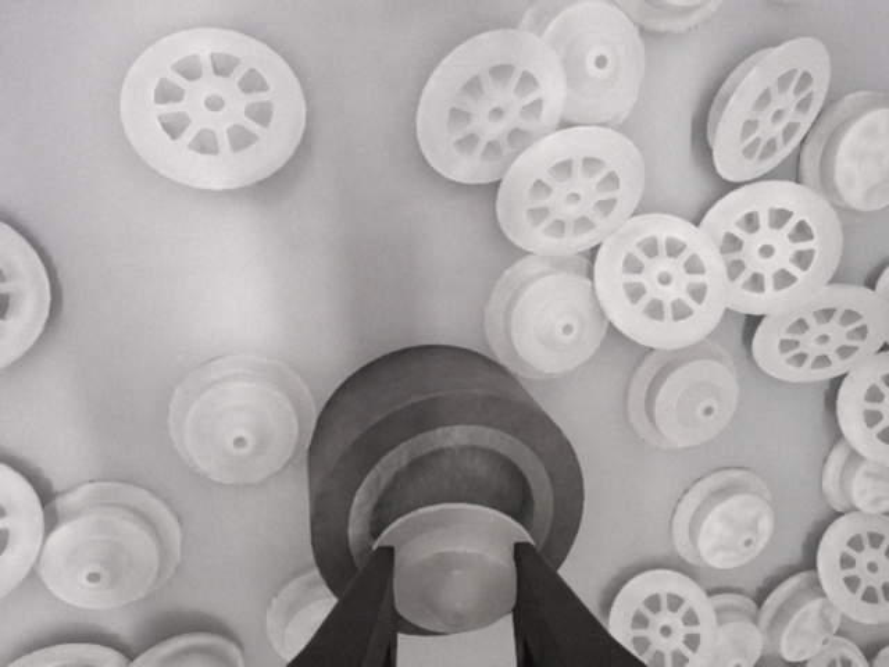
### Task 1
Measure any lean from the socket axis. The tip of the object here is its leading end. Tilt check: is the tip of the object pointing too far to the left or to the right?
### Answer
right

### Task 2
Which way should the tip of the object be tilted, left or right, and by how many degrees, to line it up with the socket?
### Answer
Left, 15 degrees

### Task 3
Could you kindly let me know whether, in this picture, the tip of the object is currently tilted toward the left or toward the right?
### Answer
The tip is tilted toward the right.

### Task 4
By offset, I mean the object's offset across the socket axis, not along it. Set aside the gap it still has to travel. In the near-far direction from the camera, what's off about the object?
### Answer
It's too far from the camera.

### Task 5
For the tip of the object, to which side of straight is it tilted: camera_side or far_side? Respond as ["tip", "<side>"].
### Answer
["tip", "camera_side"]

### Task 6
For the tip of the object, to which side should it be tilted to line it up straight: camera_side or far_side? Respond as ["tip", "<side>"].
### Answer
["tip", "far_side"]

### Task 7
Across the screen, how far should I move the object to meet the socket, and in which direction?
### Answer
2.4 mm to the right

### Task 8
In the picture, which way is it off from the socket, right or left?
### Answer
left
